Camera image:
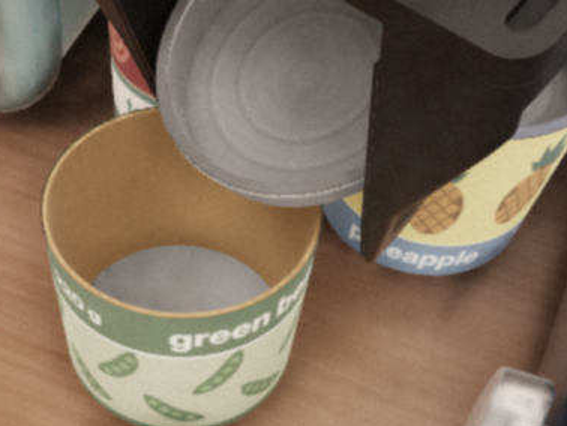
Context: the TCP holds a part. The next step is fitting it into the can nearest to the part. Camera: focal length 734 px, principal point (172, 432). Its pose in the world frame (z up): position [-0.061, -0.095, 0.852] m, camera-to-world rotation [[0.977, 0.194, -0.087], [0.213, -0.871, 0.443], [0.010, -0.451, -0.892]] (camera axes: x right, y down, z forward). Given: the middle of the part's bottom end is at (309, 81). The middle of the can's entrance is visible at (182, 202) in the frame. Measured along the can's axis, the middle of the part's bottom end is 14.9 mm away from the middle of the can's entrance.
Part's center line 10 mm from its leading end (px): (303, 51)
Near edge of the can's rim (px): (163, 312)
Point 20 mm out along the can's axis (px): (184, 129)
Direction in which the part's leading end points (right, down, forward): [0.29, 0.15, 0.95]
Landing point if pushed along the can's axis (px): (297, 136)

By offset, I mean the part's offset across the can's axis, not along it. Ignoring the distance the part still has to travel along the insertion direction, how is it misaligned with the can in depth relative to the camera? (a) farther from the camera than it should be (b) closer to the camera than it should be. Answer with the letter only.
a

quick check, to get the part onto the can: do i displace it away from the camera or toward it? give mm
toward the camera, 24.7 mm

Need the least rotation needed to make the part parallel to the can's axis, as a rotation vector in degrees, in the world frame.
[-21, 13, 0]

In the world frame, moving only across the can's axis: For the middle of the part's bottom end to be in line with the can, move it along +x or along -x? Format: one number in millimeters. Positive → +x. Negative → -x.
-22.5

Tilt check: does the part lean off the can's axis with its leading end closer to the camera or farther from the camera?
Farther

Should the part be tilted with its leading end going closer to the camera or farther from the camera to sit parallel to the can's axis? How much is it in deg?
Closer, 20°

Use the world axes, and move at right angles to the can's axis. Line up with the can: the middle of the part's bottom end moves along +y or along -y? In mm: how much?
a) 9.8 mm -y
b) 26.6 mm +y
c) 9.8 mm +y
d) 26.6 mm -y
d

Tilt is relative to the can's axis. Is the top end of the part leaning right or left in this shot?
Left.

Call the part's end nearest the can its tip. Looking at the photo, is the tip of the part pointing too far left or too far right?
It's pointing too far right.

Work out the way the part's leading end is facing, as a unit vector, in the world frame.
[0.23, 0.35, -0.91]
